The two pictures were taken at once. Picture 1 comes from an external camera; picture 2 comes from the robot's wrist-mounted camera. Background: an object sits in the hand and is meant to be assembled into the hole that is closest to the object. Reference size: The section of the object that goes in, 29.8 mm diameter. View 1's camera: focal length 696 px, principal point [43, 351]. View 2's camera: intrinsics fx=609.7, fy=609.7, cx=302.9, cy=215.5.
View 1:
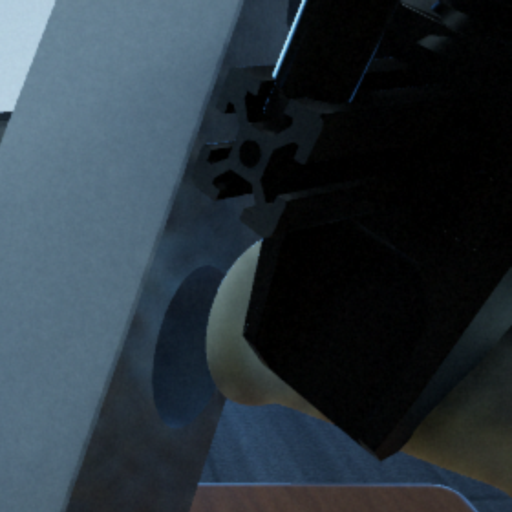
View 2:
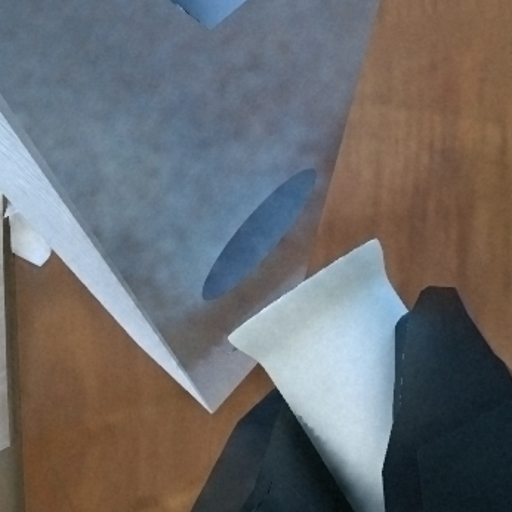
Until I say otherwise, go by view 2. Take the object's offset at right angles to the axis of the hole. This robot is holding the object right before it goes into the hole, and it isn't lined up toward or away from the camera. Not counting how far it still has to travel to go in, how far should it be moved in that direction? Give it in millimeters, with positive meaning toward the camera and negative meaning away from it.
-7.3 mm
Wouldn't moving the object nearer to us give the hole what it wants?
No
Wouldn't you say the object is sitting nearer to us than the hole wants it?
Yes
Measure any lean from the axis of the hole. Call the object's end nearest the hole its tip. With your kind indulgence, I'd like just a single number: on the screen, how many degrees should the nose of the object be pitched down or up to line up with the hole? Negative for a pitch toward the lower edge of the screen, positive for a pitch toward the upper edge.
-16°
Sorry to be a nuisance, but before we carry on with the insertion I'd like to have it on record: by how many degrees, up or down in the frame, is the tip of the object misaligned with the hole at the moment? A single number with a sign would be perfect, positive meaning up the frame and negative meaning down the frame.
+16°
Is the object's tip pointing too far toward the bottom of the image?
No
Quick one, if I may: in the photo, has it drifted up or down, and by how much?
Down, 2.3 mm
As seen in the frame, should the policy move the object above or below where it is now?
Above
